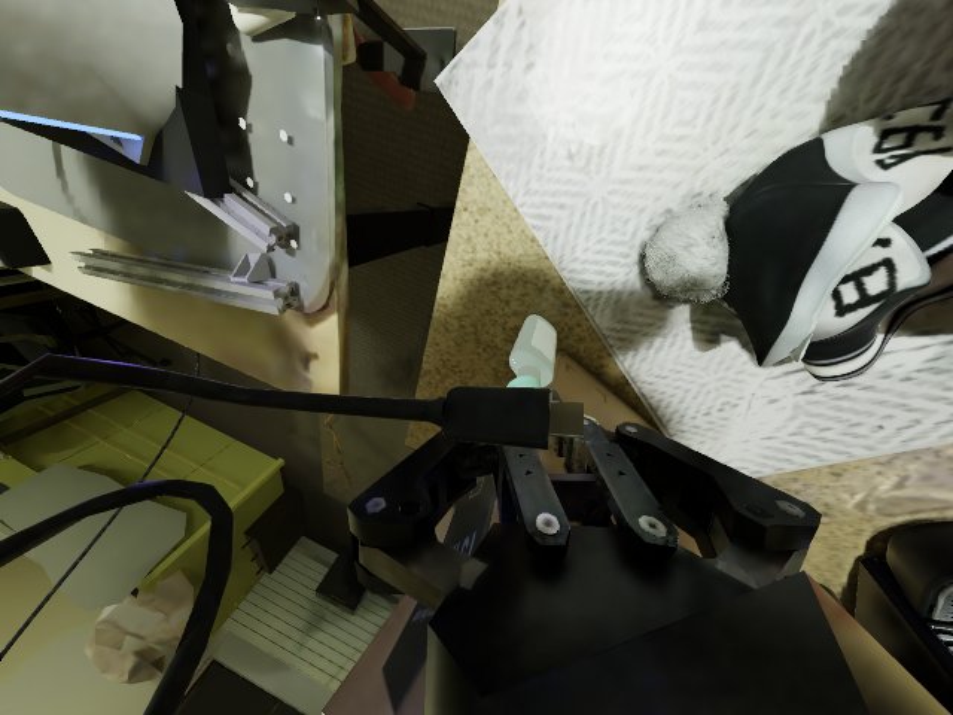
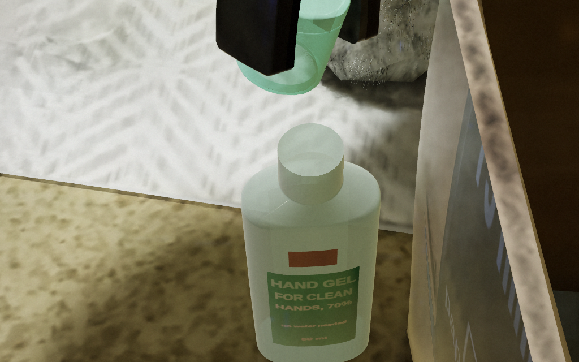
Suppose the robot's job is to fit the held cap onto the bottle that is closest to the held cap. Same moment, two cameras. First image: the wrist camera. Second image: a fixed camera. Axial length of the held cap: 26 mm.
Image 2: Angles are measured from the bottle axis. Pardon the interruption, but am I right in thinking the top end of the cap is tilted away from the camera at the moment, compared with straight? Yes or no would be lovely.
Yes

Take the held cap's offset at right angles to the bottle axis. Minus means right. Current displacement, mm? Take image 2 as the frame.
7.4 mm

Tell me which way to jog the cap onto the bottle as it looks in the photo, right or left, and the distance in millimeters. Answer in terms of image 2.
Right, 7.4 millimeters

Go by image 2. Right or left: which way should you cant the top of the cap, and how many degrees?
Left, 16.4 degrees

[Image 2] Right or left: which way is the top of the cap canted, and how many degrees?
Right, 16.4 degrees

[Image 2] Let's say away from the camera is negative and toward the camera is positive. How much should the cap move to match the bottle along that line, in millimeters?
+9.5 mm
